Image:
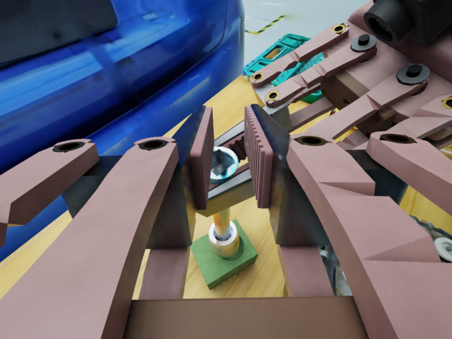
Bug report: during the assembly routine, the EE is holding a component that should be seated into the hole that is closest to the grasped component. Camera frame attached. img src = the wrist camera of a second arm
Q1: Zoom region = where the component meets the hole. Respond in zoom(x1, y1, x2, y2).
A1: zoom(180, 200, 280, 300)
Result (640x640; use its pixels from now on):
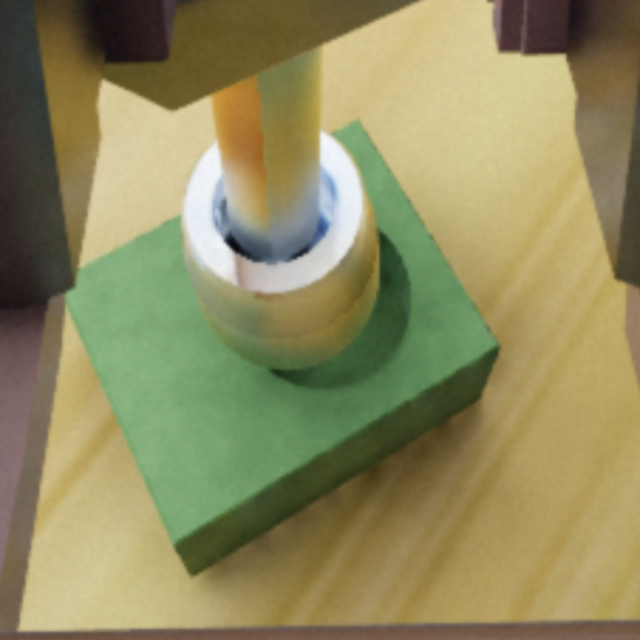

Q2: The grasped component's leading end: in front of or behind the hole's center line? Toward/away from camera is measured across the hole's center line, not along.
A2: in front

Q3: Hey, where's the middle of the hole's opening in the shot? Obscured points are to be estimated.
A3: (322, 295)

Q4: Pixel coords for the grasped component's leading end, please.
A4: (288, 276)

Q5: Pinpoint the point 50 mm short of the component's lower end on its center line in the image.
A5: (266, 167)

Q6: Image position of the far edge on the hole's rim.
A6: (319, 207)

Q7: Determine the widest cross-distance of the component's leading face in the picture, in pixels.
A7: 185 px

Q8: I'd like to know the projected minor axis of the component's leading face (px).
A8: 179 px

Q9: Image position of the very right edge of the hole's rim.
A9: (411, 292)

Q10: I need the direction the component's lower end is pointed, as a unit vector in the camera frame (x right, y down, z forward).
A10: [0.06, 0.58, 0.81]

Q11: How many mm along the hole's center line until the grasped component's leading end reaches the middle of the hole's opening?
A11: 16 mm

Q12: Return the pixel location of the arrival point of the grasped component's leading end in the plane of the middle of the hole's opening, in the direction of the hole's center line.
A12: (289, 304)
